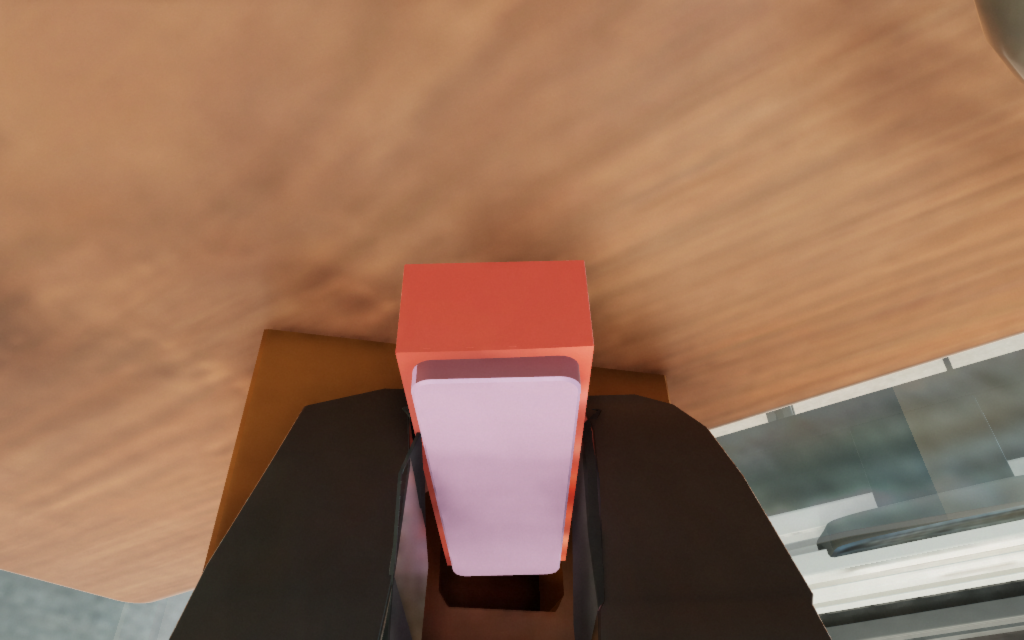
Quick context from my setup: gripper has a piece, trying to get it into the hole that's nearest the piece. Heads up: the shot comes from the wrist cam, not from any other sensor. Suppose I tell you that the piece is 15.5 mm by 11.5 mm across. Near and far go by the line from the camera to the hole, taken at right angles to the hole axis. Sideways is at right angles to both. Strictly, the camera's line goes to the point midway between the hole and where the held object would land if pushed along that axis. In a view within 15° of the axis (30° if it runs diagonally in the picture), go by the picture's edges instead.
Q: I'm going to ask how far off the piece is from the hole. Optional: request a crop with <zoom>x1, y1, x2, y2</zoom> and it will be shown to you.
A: <zoom>270, 110, 800, 640</zoom>
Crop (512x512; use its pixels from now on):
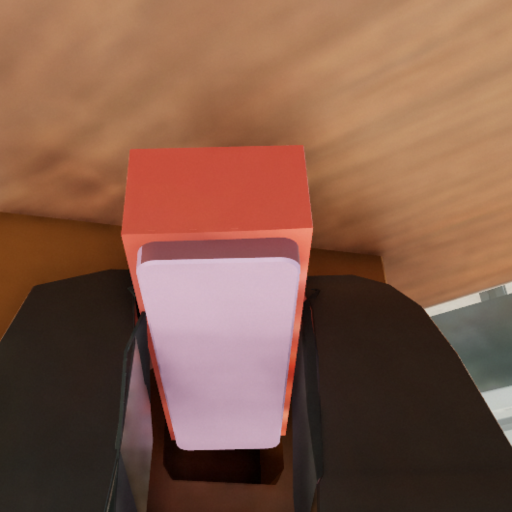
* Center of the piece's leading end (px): [228, 410]
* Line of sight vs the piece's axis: 21 deg
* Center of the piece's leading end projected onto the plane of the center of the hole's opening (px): [223, 419]
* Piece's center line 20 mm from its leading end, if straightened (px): [264, 346]
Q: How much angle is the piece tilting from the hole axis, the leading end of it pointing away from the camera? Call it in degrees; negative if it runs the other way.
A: +7
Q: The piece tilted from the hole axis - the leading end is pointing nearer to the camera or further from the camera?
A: Further
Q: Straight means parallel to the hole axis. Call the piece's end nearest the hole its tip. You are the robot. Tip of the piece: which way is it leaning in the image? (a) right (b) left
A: a
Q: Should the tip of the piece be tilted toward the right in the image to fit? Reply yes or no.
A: no
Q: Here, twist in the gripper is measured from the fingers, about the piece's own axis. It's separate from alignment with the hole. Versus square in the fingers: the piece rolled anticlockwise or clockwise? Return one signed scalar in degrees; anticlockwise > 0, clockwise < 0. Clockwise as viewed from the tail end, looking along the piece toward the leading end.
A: +1
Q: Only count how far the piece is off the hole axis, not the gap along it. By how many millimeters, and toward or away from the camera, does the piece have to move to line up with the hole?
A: 1.9 mm toward the camera.
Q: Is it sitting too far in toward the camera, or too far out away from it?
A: Too far out away from it
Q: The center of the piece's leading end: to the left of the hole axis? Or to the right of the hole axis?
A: Left
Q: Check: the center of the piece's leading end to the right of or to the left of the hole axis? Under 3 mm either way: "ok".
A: ok
